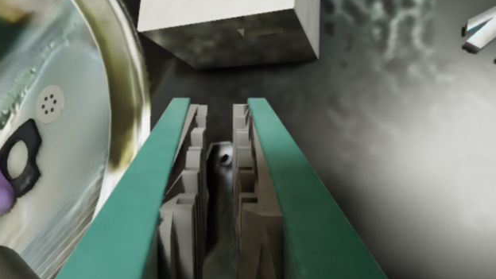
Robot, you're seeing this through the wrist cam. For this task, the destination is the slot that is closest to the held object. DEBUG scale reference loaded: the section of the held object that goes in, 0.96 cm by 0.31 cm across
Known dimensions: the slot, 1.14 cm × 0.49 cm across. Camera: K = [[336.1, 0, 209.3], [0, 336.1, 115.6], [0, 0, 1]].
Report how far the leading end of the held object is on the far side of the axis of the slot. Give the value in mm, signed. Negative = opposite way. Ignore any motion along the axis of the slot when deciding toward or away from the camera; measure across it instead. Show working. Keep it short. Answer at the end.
Leading end at (225, 141), slot at (260, 30)
Gap along the axis ≈ 30.3 mm
Pushed straight in, it lands at (233, 25)
Its miss has a component of 4.2 px closer to the camera
Scale that way ≈ 1.68 px/mm
Offset = 4.2 / 1.68 = 2.5 mm
Answer: -2.5

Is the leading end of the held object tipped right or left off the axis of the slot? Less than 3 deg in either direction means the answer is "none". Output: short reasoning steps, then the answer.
Leading end at (225, 141)
30 mm back along its center line: (216, 261)
If it were straight, that would be at (216, 273)
The difference has a component of 1.5 px left
At about 4.2 px/mm, that's 1.5 / 4.2 = 0.4 mm
Its back end leans asin(0.4 / 30) = 1° that way, so its leading end points right
Answer: none

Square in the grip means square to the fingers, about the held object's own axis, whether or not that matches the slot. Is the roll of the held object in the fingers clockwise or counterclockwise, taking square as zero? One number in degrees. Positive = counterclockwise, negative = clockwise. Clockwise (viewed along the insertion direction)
-12

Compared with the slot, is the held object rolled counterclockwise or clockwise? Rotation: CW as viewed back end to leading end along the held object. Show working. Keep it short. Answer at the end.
Across its leading end, its midline runs from (210, 141) to (239, 142)
Matched to the slot, that would run from (212, 140) to (238, 143)
So it's rolled about 38° clockwise
Answer: clockwise

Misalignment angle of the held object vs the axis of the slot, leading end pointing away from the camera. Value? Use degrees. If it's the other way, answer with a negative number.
-14
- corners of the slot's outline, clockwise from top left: (237, 29), (279, 23), (284, 31), (243, 37)
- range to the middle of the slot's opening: 9.3 cm
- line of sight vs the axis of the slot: 65 deg
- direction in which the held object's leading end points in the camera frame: [0.07, -1.00, -0.07]
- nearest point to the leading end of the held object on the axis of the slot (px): (254, 145)
